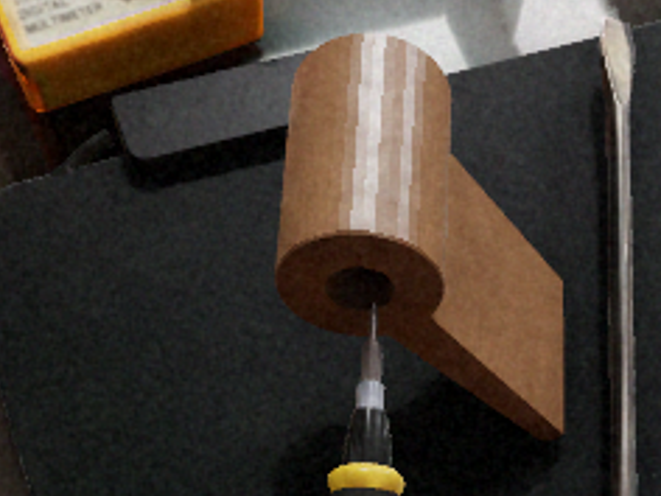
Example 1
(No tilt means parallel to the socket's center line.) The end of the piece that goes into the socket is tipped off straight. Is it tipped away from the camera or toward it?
toward
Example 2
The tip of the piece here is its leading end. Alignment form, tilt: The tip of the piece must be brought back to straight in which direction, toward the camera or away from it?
The tip must be brought back 12° away from the camera.
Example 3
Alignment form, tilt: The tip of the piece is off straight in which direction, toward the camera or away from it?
The tip is off straight by 12° toward the camera.
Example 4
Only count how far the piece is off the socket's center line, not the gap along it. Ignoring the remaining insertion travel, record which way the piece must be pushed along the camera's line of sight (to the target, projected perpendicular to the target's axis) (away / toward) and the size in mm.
Toward, 2 mm
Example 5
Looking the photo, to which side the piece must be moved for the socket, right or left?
Left
